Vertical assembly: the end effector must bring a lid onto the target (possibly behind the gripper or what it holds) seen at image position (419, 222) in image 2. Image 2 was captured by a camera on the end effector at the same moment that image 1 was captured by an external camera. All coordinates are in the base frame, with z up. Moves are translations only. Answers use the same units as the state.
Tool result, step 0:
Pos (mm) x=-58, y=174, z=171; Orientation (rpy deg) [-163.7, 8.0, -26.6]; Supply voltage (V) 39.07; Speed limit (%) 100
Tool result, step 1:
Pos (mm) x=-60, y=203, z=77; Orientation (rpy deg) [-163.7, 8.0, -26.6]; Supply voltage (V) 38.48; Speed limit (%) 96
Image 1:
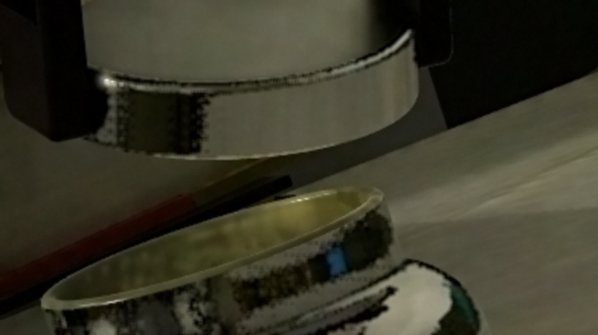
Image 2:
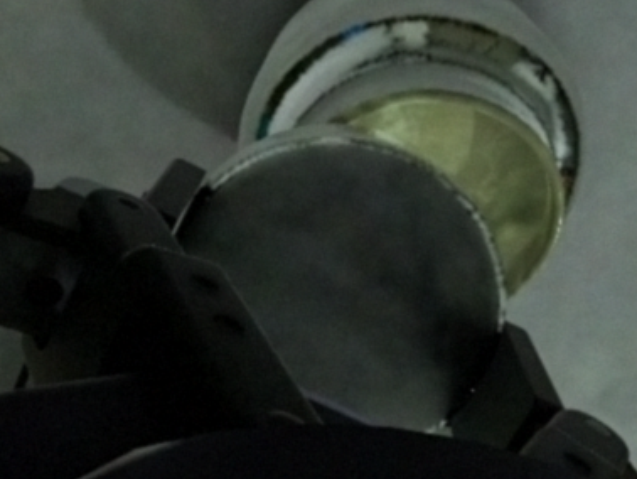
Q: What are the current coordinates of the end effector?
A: x=-60, y=203, z=77

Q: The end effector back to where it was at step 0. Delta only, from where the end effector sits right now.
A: x=2, y=-29, z=94

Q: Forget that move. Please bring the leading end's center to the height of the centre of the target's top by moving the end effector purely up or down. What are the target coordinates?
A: x=-60, y=203, z=56

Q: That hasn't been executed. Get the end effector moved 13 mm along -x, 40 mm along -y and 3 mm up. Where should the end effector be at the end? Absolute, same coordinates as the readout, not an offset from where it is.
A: x=-73, y=163, z=80
